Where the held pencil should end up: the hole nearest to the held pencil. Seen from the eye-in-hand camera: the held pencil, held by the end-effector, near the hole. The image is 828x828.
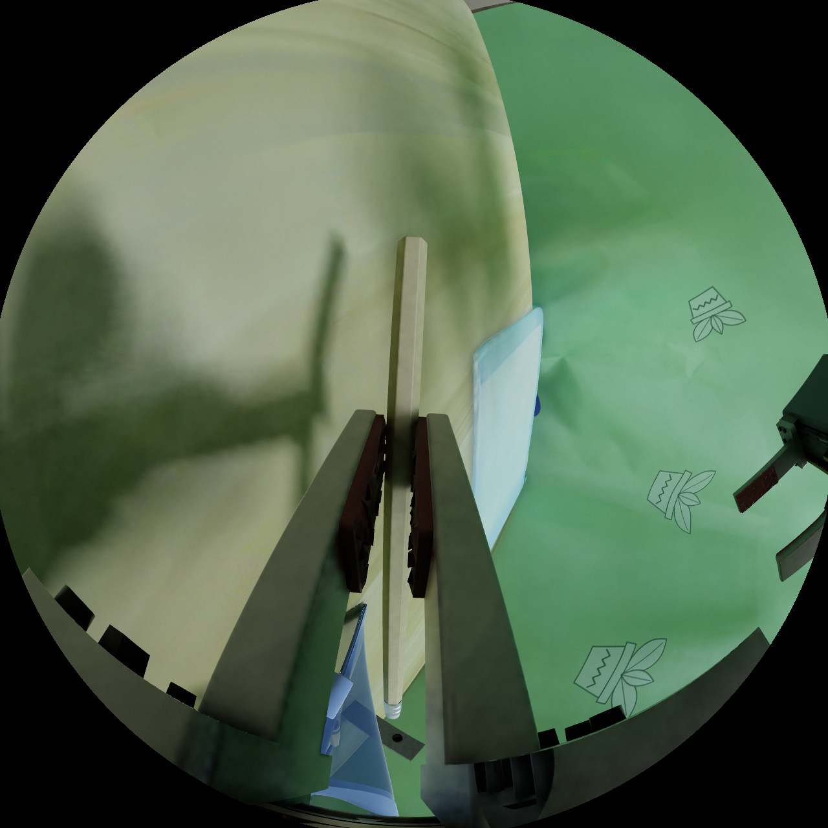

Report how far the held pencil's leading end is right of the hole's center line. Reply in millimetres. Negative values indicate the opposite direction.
0
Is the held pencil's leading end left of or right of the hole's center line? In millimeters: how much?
0 mm
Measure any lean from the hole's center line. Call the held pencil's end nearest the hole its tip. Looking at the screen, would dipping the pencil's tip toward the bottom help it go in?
No
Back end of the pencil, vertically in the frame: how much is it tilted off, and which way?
15.7°, up
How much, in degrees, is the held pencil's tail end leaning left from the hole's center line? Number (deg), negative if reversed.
-1.3
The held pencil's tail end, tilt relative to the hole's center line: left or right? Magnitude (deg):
1.3° right
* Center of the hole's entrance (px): [397, 737]
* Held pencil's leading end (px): [392, 714]
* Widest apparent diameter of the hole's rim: 10 px
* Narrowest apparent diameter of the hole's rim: 8 px
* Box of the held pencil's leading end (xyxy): [385, 708, 399, 719]
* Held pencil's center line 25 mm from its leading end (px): [392, 691]
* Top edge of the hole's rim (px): [397, 733]
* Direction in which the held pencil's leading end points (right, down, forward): [-0.05, 0.99, 0.09]
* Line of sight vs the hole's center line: 5.8°
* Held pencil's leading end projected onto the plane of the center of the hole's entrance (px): [396, 738]
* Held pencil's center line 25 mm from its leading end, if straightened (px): [390, 704]
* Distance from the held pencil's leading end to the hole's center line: 1 mm
